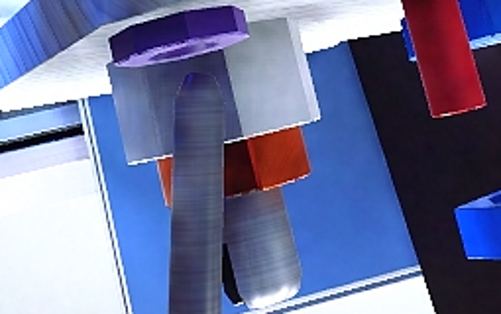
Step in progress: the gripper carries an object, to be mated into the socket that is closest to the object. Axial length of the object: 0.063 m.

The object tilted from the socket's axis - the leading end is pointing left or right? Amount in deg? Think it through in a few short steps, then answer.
Leading end at [200, 74]
30 mm back along its center line: [194, 300]
If it were straight, that would be at [250, 290]
The difference has a component of 55.5 px left
At about 7.57 px/mm, that's 55.5 / 7.57 = 7.3 mm
Its rear end leans asin(7.3 / 30) = 14° that way, so its leading end points right
So: 14° right
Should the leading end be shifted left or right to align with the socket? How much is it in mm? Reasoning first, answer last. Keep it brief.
Leading end at [200, 74], socket at [183, 51]
Gap along the axis ≈ 3.6 mm
Pushed straight in, it lands at [194, 49]
Its miss has a component of 11.3 px right
Scale that way ≈ 7.17 px/mm
Offset = 11.3 / 7.17 = 1.6 mm
So: 1.6 mm left
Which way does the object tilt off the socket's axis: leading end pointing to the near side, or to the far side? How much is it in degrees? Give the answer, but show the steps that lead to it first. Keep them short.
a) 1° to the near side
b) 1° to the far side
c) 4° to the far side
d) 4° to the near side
If it were straight, the object would be seen about 86° from end-on
It's seen about 82° from end-on
Its rear end leans 86 - 82 = 4° to the near side, so its leading end points to the far side
So: c
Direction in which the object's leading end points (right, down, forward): [0.01, -0.98, 0.20]
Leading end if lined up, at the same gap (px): [189, 76]
